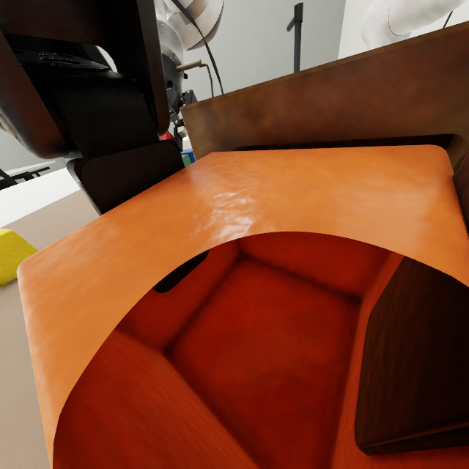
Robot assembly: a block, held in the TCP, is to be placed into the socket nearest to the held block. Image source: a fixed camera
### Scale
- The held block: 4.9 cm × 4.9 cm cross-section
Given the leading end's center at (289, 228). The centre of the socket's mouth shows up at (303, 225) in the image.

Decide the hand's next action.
Tilt the block's back end 3° toward the camera, pivoting on its leading end. Move the block 3 mm right and 1 mm away from the camera. Then slide it straight in.

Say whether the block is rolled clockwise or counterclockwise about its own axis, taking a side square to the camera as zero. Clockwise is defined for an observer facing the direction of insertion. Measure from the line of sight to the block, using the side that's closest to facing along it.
Counterclockwise

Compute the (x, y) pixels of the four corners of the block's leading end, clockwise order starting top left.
(212, 150), (451, 140), (360, 299), (241, 254)

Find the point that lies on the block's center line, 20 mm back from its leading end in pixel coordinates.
(259, 275)

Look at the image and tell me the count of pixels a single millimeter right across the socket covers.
3.1

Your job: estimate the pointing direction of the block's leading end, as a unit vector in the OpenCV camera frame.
[0.57, -0.63, 0.53]

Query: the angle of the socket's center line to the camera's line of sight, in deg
39

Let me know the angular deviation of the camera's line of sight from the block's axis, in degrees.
45

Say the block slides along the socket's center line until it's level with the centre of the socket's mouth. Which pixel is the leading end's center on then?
(296, 218)

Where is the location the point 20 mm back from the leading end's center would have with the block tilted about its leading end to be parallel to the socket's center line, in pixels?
(258, 272)
